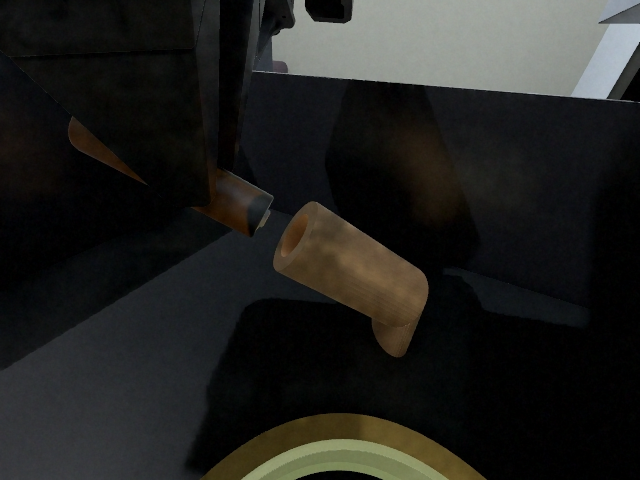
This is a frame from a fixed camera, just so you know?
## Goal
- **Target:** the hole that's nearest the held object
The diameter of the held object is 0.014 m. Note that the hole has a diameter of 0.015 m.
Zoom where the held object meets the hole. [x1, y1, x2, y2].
[190, 150, 340, 300]
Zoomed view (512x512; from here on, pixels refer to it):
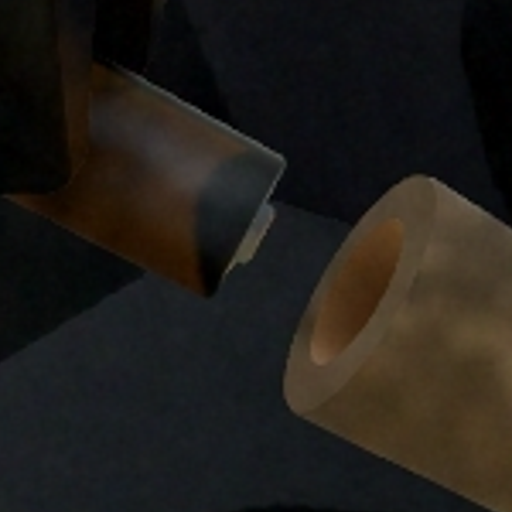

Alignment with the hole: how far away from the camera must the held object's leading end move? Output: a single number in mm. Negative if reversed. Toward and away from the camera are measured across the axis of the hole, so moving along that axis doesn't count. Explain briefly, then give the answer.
Leading end at (262, 237), hole at (355, 290)
Gap along the axis ≈ 9.7 mm
Pushed straight in, it lands at (354, 290)
Its miss has a component of 1.0 px further from the camera
Scale that way ≈ 3.32 px/mm
Offset = 1.0 / 3.32 = 0.3 mm
Answer: -0.3

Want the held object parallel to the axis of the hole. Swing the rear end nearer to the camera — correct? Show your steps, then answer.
If it were straight, the held object would be seen about 79° from end-on
It's seen about 91° from end-on
Its rear end leans 91 - 79 = 12° further from the camera, so its leading end points nearer to the camera
Answer: yes

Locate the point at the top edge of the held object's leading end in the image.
(299, 168)

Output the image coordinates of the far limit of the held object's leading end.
(262, 237)

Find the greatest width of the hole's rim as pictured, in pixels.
165

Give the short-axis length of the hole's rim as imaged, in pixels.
50

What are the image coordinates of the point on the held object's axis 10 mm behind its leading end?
(156, 181)

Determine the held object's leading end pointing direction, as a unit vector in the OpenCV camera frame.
[0.86, 0.47, 0.20]

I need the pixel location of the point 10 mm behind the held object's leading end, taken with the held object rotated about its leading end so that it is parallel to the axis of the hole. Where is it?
(157, 177)

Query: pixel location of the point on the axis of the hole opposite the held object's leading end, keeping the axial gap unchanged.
(263, 237)
